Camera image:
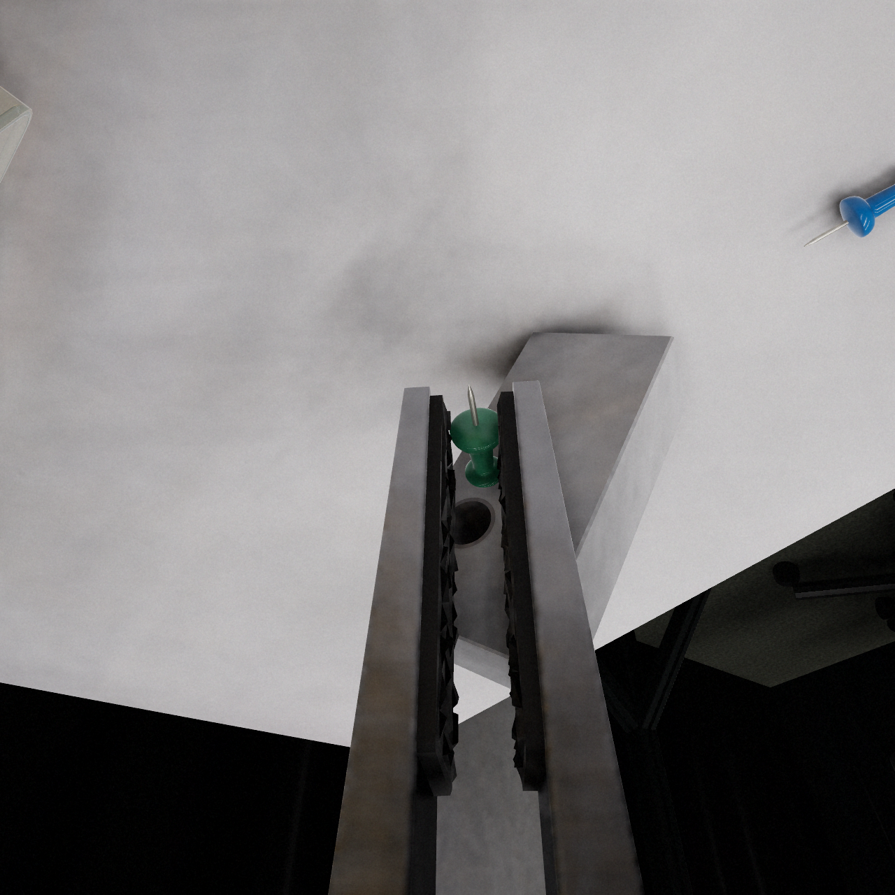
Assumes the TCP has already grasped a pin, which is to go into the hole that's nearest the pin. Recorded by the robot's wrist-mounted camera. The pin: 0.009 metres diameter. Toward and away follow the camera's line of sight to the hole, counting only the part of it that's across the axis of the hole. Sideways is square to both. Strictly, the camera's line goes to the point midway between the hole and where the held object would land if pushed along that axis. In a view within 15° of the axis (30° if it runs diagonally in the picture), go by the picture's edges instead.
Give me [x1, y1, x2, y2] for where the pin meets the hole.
[400, 330, 690, 620]
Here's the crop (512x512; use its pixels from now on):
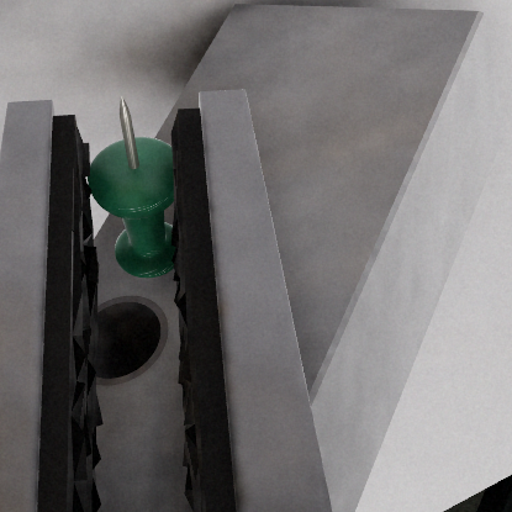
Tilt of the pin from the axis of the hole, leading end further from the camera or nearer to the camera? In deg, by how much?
further, 9°
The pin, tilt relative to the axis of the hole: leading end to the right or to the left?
left
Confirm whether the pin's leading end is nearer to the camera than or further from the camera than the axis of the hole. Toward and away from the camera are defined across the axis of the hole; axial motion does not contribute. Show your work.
Leading end at (149, 250), hole at (118, 339)
Gap along the axis ≈ 14.8 mm
Pushed straight in, it lands at (196, 331)
Its miss has a component of 34.8 px nearer to the camera
Scale that way ≈ 6.89 px/mm
Offset = 34.8 / 6.89 = 5.1 mm
=> nearer
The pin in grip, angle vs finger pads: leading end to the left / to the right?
right
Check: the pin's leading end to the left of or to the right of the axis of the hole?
right
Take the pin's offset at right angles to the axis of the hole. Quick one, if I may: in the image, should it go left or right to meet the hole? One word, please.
left
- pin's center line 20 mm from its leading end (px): (123, 112)
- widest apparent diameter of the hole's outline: 90 px
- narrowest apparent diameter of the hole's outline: 69 px
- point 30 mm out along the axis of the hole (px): (1, 166)
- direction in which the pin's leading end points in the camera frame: [0.16, 0.63, 0.76]
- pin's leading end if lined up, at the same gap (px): (66, 262)
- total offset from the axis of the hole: 9.4 mm
